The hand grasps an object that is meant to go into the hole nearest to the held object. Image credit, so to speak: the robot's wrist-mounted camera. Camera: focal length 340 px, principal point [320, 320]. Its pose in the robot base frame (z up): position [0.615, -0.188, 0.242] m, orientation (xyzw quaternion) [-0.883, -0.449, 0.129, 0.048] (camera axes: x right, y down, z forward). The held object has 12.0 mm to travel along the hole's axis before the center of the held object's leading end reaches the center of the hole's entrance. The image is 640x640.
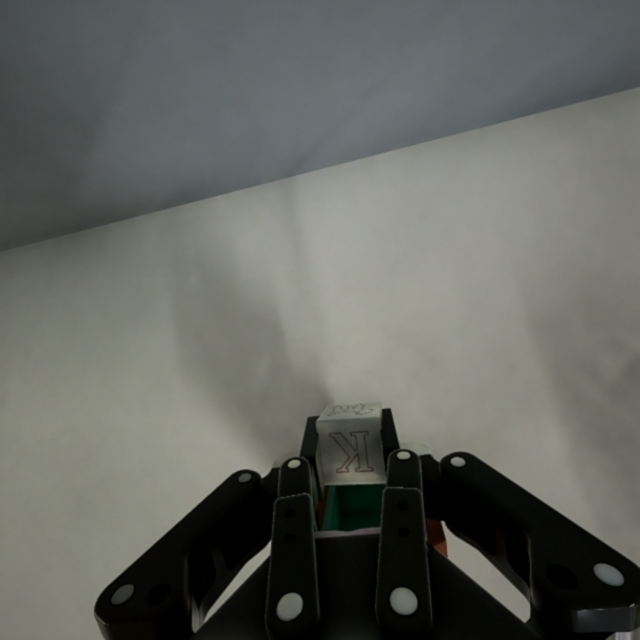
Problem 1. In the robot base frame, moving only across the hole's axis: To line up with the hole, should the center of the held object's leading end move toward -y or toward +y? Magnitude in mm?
-y, 0.5 mm
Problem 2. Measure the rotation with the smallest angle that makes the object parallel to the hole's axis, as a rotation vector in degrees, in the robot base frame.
[6, 10, -1]
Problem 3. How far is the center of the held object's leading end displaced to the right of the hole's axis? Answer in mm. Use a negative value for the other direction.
-0.6
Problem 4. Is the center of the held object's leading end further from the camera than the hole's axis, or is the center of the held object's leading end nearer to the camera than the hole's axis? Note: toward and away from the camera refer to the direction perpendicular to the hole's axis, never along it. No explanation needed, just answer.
Further
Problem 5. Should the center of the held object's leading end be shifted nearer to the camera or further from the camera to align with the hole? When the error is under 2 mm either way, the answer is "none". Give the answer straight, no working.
Nearer
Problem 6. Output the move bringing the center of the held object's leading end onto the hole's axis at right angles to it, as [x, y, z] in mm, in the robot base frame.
[4.3, -0.5, 9.3]
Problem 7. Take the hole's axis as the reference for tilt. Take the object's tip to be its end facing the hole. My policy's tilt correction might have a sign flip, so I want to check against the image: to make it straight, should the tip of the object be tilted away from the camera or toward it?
The tip should be tilted away from the camera.
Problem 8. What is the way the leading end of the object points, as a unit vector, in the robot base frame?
[0.85, -0.49, -0.20]
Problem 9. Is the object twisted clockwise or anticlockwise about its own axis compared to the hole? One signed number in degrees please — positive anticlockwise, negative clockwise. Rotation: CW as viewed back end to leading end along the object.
-3
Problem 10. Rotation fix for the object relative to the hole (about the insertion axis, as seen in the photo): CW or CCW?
CCW
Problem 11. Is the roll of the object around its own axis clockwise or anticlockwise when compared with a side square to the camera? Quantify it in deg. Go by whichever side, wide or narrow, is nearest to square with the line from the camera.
Clockwise, 9°
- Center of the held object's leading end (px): [358, 470]
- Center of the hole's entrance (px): [364, 506]
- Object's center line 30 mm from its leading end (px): [350, 410]
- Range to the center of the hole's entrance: 18.6 cm
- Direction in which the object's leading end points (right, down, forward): [0.13, 0.99, -0.02]
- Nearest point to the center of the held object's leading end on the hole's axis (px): [361, 484]
